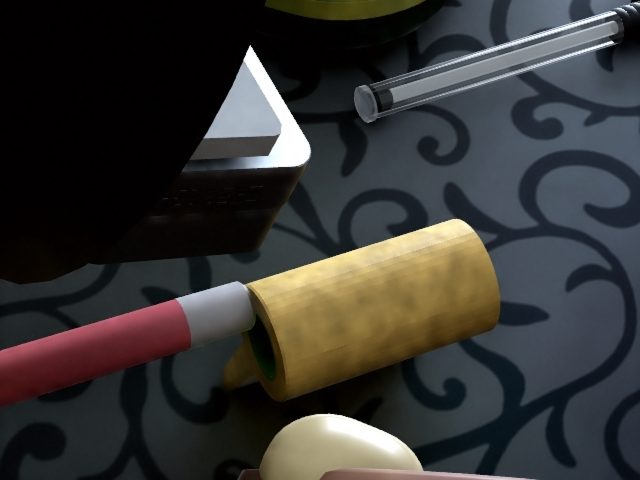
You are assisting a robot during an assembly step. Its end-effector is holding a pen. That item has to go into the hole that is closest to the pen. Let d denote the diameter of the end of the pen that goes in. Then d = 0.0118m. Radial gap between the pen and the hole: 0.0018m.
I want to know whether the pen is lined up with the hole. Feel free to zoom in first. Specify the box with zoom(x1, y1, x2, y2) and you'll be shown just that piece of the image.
zoom(50, 200, 300, 450)
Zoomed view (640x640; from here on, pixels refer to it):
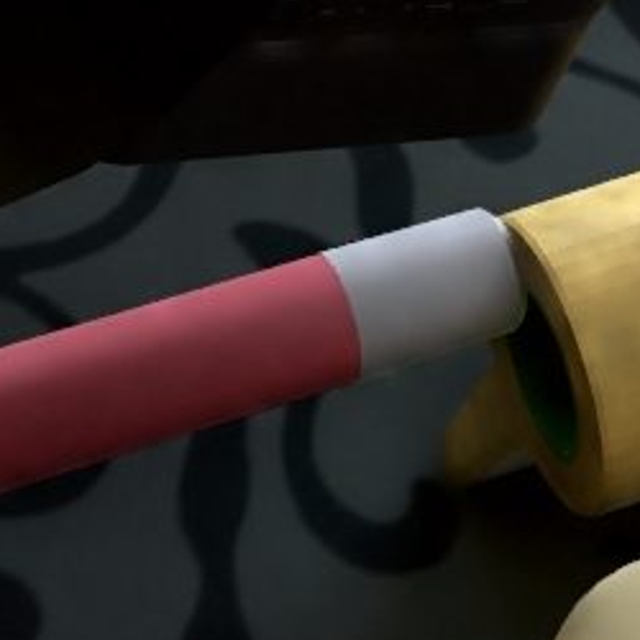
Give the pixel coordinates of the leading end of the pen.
(505, 266)
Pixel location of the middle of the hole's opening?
(539, 368)
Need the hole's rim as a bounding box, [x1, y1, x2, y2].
[505, 283, 575, 453]
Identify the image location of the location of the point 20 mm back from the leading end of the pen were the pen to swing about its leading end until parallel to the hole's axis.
(292, 334)
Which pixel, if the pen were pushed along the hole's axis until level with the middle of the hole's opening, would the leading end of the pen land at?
(508, 265)
